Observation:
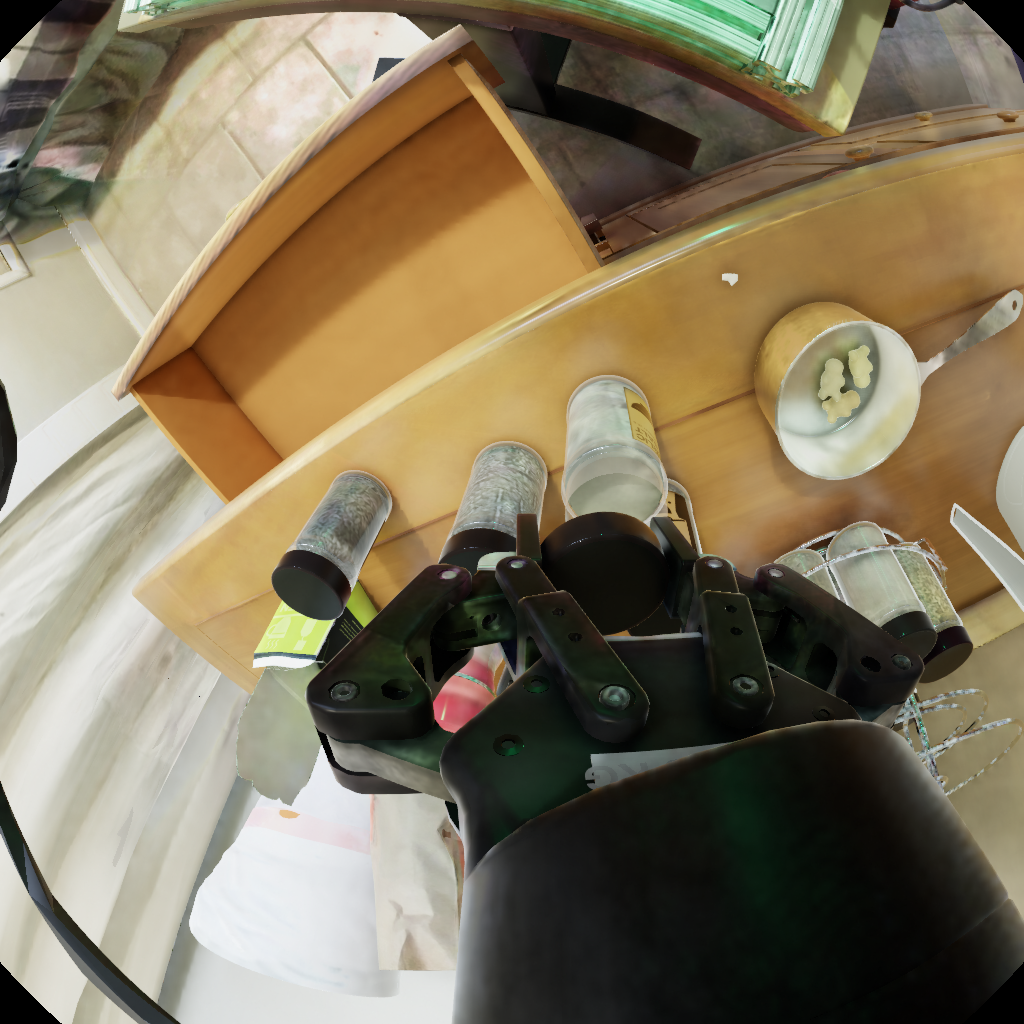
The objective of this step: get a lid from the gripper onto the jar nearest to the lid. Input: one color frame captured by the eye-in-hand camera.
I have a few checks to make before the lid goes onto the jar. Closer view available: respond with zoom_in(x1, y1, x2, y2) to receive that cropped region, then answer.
zoom_in(440, 430, 690, 680)
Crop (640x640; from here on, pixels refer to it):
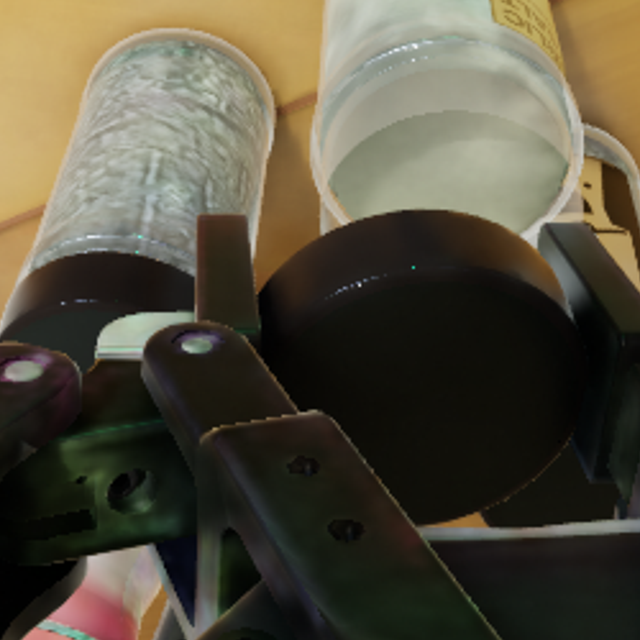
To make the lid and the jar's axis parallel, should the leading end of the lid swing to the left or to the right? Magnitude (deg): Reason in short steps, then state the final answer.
Leading end at (405, 348)
10 mm back along its center line: (417, 397)
If it were straight, that would be at (405, 404)
The difference has a component of 11.5 px to the right
At about 7.79 px/mm, that's 11.5 / 7.79 = 1.5 mm
Its back end leans asin(1.5 / 10) = 9° that way, so its leading end points to the left
So: Right, 9 deg
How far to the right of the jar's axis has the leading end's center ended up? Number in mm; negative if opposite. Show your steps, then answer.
Leading end at (405, 348), jar at (448, 168)
Gap along the axis ≈ 38.5 mm
Pushed straight on, it lands at (403, 174)
Its miss has a component of 44.6 px to the left
Scale that way ≈ 6.3 px/mm
Offset = 44.6 / 6.3 = 7.1 mm
So: -7.1
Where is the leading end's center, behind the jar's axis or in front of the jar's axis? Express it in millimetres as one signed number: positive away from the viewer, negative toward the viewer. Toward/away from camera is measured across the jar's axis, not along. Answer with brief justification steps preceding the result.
Leading end at (405, 348), jar at (448, 168)
Gap along the axis ≈ 38.5 mm
Pushed straight on, it lands at (403, 174)
Its miss has a component of 4.5 px away from the viewer
Scale that way ≈ 5.06 px/mm
Offset = 4.5 / 5.06 = 0.9 mm
So: 0.9
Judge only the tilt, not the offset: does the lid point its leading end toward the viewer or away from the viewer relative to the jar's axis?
Away
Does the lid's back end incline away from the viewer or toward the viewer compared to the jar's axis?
Toward
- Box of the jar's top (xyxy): [331, 68, 563, 256]
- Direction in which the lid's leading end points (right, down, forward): [0.00, -0.54, 0.84]
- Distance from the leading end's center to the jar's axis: 7.1 mm
